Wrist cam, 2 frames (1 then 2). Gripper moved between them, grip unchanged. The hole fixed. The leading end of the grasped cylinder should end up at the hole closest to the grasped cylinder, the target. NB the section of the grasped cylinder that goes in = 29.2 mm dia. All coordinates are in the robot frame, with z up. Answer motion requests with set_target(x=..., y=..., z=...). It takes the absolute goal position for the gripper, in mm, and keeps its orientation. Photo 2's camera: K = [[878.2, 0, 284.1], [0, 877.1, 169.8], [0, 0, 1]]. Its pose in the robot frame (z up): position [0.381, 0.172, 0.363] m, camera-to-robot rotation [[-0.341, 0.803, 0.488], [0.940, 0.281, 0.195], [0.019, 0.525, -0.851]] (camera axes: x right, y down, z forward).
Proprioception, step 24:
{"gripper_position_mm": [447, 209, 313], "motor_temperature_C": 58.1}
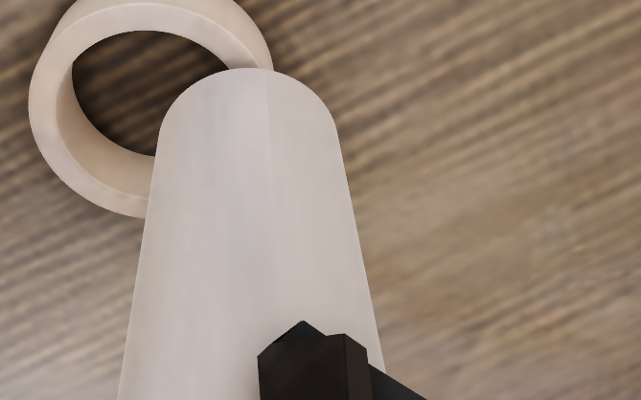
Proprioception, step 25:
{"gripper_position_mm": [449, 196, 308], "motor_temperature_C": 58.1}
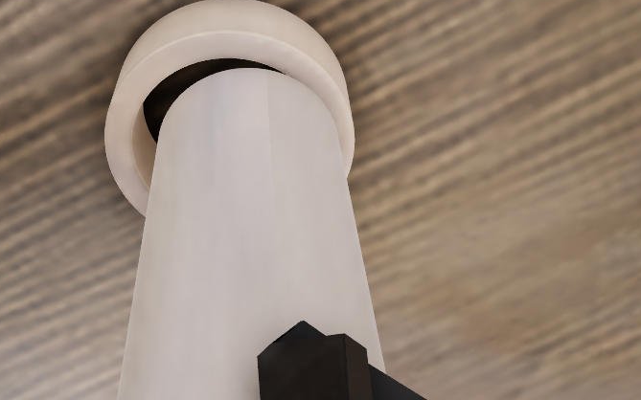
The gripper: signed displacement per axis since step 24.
[2, -13, -5]

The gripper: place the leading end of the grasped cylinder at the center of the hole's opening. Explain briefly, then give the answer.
Now at [449, 196, 308]
Move by [1, -3, 0]
x: 449 + 1 = 450
y: 196 - 3 = 193
z: 308 + 0 = 308
Answer: set_target(x=450, y=193, z=308)
